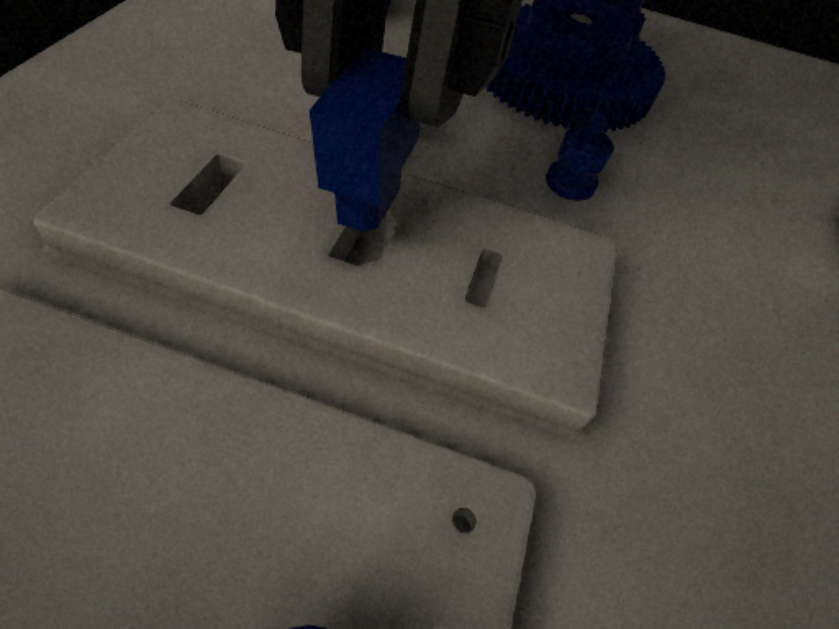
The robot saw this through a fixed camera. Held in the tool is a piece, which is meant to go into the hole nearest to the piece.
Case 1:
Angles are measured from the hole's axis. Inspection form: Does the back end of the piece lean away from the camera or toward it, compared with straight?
The back end leans 2° toward the camera.
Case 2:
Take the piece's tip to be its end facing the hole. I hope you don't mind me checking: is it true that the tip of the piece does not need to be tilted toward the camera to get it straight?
No
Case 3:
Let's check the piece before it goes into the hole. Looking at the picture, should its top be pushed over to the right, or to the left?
Right
